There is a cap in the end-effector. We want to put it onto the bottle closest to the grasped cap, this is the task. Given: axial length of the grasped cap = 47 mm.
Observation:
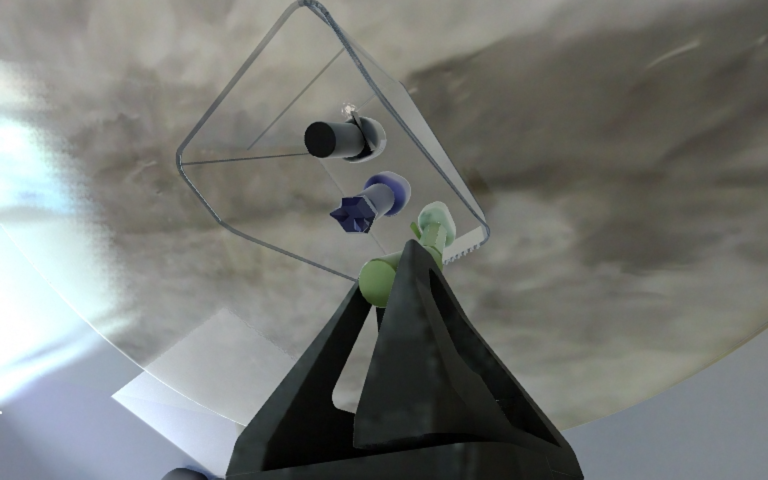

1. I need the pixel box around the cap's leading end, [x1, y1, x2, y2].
[405, 245, 443, 285]

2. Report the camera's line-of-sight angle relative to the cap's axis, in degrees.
22 deg

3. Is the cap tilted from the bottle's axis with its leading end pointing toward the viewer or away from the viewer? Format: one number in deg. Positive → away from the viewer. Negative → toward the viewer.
+11

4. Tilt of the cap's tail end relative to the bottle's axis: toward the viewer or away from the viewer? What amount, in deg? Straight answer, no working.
Toward, 11 deg

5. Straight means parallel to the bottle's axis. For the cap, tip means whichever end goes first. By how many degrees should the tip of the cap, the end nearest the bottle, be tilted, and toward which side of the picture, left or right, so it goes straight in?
17° to the left

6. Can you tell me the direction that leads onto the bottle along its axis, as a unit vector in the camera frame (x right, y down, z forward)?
[0.26, -0.33, 0.91]

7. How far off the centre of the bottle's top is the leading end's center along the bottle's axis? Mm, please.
7.0 mm

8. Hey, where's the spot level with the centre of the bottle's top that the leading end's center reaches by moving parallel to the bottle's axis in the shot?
(425, 259)

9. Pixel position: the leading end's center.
(423, 265)

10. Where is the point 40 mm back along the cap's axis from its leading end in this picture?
(387, 280)

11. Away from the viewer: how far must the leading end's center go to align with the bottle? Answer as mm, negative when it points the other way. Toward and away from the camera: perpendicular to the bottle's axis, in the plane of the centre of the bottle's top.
-1.2

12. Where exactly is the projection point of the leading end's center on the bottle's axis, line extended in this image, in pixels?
(426, 263)

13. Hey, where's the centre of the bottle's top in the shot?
(427, 258)

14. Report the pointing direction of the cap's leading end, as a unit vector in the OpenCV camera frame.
[0.48, -0.06, 0.87]

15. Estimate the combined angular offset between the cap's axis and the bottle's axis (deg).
20 deg
